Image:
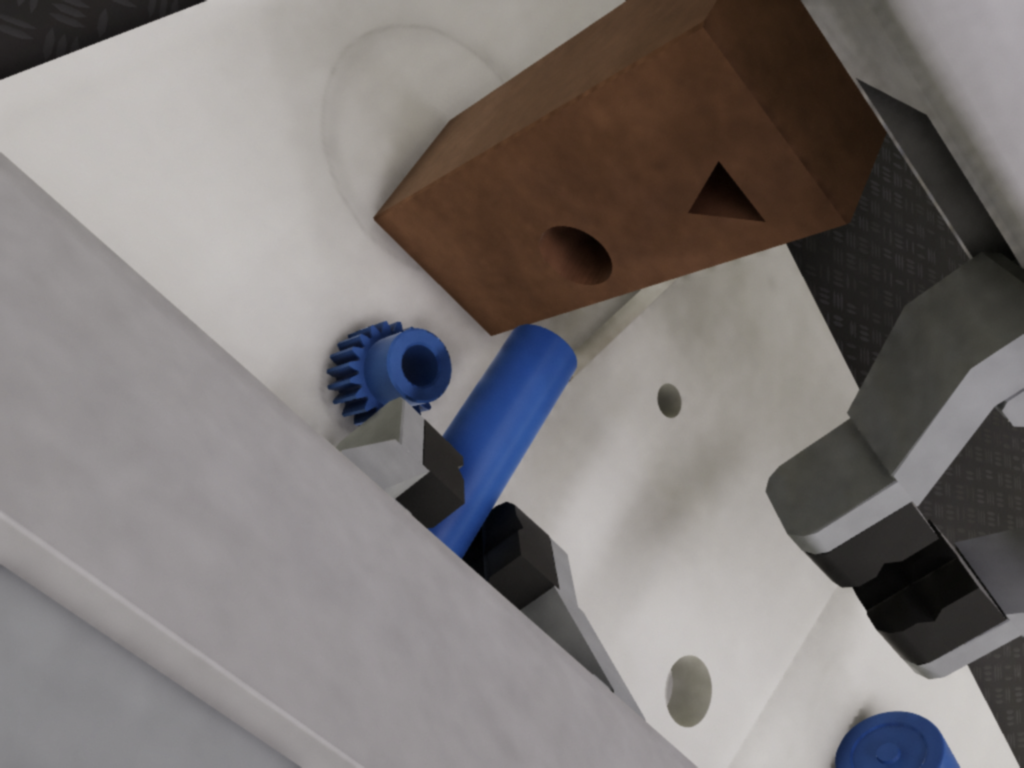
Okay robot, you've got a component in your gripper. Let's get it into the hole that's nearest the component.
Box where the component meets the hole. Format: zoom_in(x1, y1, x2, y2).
zoom_in(340, 150, 760, 570)
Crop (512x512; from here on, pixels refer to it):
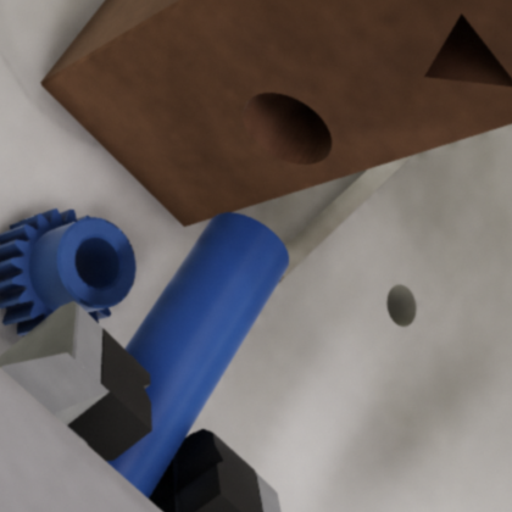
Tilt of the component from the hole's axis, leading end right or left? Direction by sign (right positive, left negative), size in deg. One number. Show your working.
Leading end at [250, 241]
20 mm back along its center line: [189, 337]
If it were straight, that would be at [192, 338]
The difference has a component of 3.7 px left
At about 6.64 px/mm, that's 3.7 / 6.64 = 0.6 mm
Its rear end leans asin(0.6 / 20) = 2° that way, so its leading end points right
So: 2
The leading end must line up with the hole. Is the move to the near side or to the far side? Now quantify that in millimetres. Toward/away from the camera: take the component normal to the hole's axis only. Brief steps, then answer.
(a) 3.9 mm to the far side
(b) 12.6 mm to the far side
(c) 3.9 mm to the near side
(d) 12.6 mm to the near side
Leading end at [250, 241], hole at [286, 129]
Gap along the axis ≈ 19.7 mm
Pushed straight in, it lands at [301, 155]
Its miss has a component of 14.2 px to the far side
Scale that way ≈ 3.68 px/mm
Offset = 14.2 / 3.68 = 3.9 mm
So: c
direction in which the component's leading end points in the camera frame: [0.47, -0.74, 0.48]
